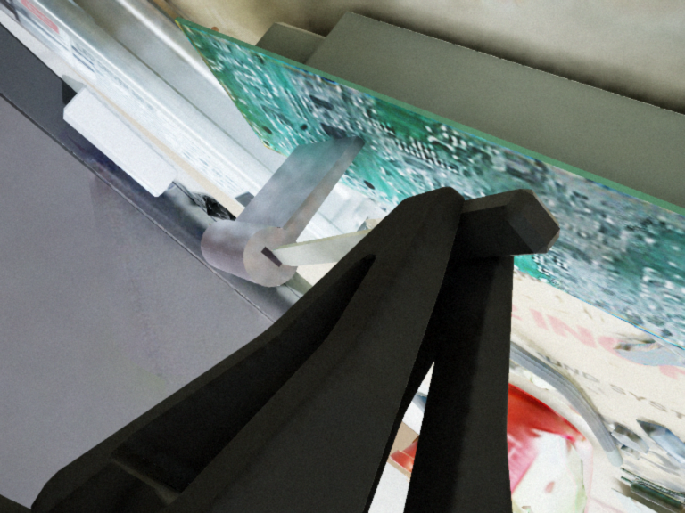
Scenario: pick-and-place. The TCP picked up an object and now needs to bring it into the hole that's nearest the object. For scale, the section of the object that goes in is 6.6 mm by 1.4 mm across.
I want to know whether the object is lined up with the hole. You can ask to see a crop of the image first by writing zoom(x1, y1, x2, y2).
zoom(240, 220, 340, 320)
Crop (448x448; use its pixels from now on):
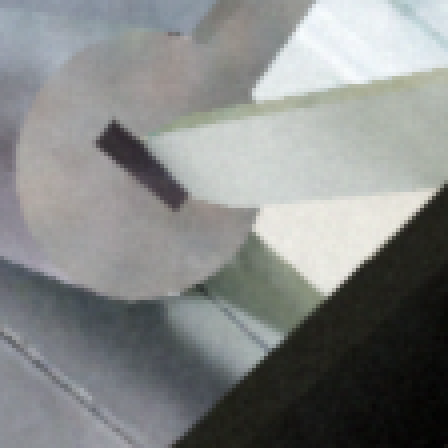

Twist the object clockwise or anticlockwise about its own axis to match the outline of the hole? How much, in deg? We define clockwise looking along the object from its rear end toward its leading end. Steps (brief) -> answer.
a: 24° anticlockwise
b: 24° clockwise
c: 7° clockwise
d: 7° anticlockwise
Across its leading end, its midline runs from (139, 138) to (198, 198)
Matched to the hole, that would run from (136, 142) to (201, 194)
So it's rolled about 7° clockwise
Final answer: d

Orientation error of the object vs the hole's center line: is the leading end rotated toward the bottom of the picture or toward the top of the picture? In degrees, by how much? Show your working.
Leading end at (168, 168)
30 mm back along its center line: (341, 144)
If it were straight, that would be at (357, 217)
The difference has a component of 66.8 px toward the top of the picture
At about 18.25 px/mm, that's 66.8 / 18.25 = 3.7 mm
Its rear end leans asin(3.7 / 30) = 7° that way, so its leading end points toward the bottom of the picture
Final answer: Down, 7°

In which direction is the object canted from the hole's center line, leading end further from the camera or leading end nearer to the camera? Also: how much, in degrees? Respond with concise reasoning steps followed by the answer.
If it were straight, the object would be seen about 21° from end-on
It's seen about 18° from end-on
Its rear end leans 21 - 18 = 3° nearer to the camera, so its leading end points further from the camera
Final answer: Further, 3°
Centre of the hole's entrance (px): (144, 166)
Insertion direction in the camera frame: [-0.43, -0.09, 0.90]
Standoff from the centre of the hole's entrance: 3.2 mm
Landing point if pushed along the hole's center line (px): (152, 164)
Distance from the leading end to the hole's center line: 0.5 mm
